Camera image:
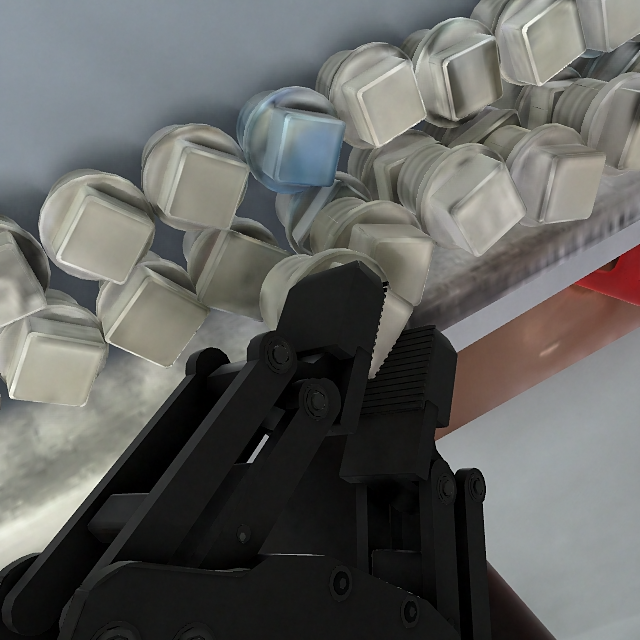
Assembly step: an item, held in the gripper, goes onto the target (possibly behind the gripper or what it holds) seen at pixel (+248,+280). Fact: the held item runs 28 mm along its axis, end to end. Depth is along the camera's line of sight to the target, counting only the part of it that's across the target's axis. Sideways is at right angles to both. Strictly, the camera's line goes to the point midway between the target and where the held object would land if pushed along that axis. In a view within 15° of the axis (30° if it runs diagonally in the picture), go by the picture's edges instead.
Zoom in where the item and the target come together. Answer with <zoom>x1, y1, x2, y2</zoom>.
<zoom>160, 160, 380, 380</zoom>
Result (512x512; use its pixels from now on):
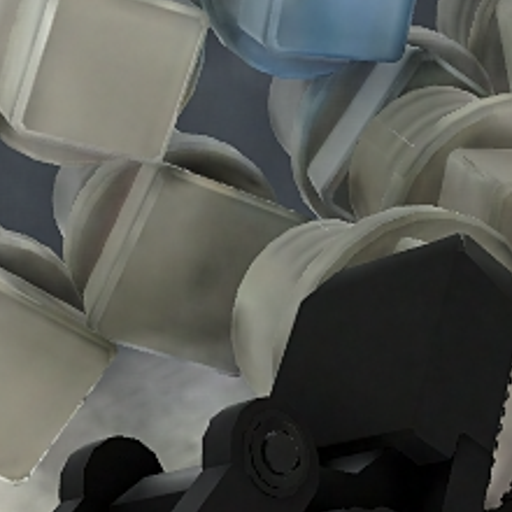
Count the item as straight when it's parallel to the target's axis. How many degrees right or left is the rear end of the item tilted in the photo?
12° right.
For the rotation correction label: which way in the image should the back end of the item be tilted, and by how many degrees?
Left, 12°
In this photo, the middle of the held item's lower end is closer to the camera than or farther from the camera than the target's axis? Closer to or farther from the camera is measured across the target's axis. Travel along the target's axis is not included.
Closer
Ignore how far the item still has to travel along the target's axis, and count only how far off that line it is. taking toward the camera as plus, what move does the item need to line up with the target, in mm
-2.0 mm
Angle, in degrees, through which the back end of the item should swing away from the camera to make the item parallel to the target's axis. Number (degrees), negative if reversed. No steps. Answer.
4
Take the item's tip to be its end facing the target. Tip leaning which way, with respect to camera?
Away from the camera.
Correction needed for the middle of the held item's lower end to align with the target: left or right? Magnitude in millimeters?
5.6 mm left
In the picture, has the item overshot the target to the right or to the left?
It has overshot to the right.
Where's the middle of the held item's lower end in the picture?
(314, 315)
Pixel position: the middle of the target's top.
(207, 279)
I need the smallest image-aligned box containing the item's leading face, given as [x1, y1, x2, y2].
[226, 217, 398, 411]
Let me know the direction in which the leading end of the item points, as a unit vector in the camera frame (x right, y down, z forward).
[-0.53, -0.25, 0.81]
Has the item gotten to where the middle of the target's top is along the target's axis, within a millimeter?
No
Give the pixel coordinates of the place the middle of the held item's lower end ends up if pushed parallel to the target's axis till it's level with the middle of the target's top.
(233, 232)
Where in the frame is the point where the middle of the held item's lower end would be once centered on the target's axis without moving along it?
(285, 366)
